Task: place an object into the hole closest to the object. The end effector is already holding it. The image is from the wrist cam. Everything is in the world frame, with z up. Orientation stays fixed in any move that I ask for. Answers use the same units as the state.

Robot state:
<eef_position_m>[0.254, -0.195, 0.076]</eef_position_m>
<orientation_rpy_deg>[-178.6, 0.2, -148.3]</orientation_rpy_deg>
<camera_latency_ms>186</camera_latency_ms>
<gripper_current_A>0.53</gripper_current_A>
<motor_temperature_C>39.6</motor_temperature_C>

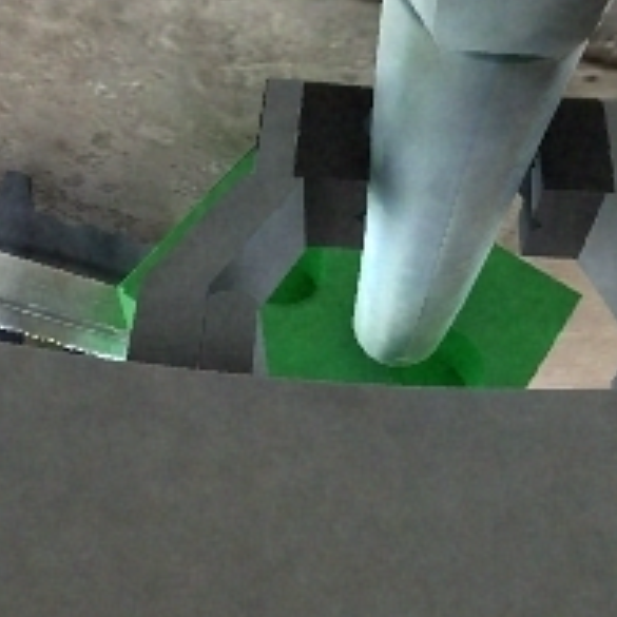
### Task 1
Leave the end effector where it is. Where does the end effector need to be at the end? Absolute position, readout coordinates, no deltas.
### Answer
[0.254, -0.195, 0.076]
